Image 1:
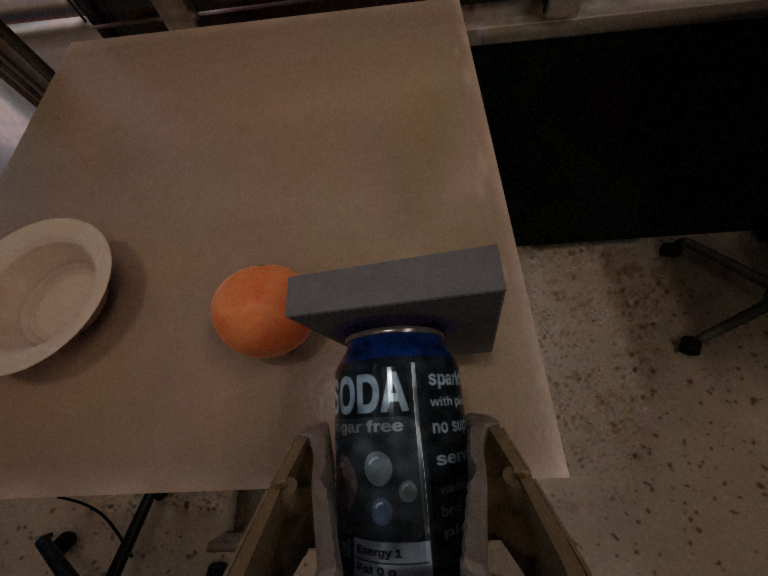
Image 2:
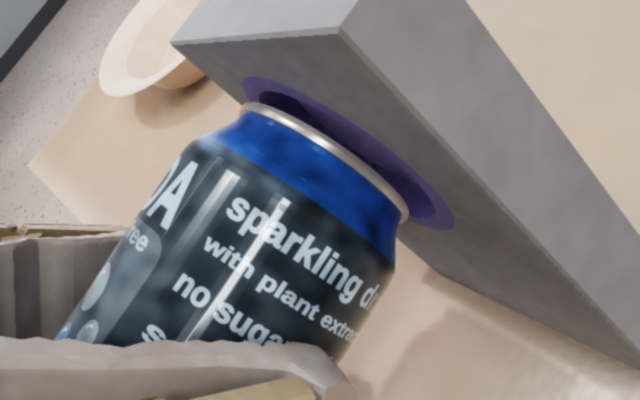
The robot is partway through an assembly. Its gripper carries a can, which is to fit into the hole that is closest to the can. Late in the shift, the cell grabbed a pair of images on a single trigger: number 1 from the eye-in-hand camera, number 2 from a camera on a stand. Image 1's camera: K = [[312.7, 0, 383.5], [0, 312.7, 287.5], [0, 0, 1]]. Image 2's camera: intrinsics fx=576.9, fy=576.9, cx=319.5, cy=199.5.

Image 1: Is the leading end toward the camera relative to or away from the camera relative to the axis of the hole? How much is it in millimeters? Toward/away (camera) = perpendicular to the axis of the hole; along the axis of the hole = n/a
Toward, 5 mm

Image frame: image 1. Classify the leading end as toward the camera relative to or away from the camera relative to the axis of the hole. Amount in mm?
Toward, 5 mm

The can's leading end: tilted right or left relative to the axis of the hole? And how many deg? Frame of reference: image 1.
Left, 1 degree

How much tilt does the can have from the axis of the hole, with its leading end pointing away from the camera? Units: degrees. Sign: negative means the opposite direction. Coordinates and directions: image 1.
-1

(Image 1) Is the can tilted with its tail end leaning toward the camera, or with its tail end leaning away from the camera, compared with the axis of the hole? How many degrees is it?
Away, 1 degree
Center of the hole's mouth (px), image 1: (394,332)
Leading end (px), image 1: (394,337)
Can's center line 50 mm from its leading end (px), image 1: (400,436)
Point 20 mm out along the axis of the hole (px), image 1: (396,367)
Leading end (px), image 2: (326,161)
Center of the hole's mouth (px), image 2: (345,158)
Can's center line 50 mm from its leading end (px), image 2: (222,314)
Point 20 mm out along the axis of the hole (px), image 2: (305,216)
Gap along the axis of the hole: 4 mm
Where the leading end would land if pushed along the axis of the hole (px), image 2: (334,148)
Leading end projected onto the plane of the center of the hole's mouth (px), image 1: (394,330)

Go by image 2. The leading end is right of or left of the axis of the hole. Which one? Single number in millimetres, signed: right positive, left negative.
-4

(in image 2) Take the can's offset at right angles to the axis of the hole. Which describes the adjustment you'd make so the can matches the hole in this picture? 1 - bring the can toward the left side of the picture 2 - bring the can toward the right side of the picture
2

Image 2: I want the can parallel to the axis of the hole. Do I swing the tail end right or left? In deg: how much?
Left, 1 degree

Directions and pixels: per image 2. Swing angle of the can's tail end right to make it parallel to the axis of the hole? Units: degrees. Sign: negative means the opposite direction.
-1
